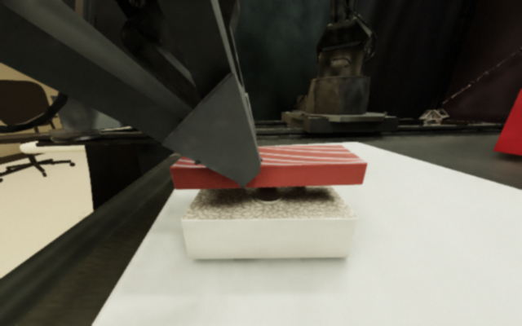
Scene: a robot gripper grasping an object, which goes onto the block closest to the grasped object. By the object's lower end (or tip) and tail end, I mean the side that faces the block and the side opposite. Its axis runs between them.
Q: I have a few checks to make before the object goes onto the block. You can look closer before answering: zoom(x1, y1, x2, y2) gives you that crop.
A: zoom(130, 30, 400, 300)
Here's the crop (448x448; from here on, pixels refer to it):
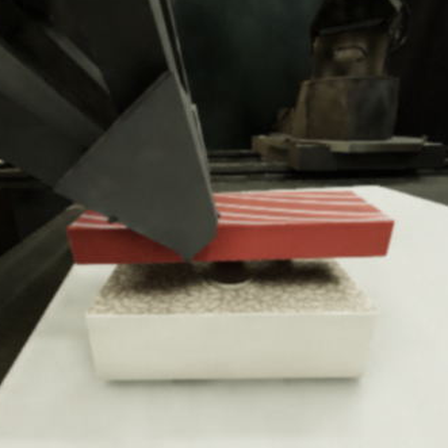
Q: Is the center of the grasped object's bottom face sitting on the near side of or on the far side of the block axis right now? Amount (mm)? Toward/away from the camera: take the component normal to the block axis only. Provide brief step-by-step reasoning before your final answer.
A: Lower end at (229, 238), block at (229, 270)
Gap along the axis ≈ 10.3 mm
Pushed straight on, it lands at (229, 270)
Its miss has a component of 0.0 px to the near side
Scale that way ≈ 1.73 px/mm
Offset = 0.0 / 1.73 = 0.0 mm
Answer: 0.0 mm
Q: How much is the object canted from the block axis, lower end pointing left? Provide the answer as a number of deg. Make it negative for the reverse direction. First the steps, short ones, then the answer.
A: Lower end at (229, 238)
10 mm back along its center line: (229, 205)
If it were straight, that would be at (230, 204)
The difference has a component of 0.5 px left
At about 3.75 px/mm, that's 0.5 / 3.75 = 0.1 mm
Its tail end leans asin(0.1 / 10) = 1° that way, so its lower end points right
Answer: -1
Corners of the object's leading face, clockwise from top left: (108, 224), (345, 217), (391, 257), (72, 266)
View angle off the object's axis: 63 deg
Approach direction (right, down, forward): [0.00, 0.94, 0.33]
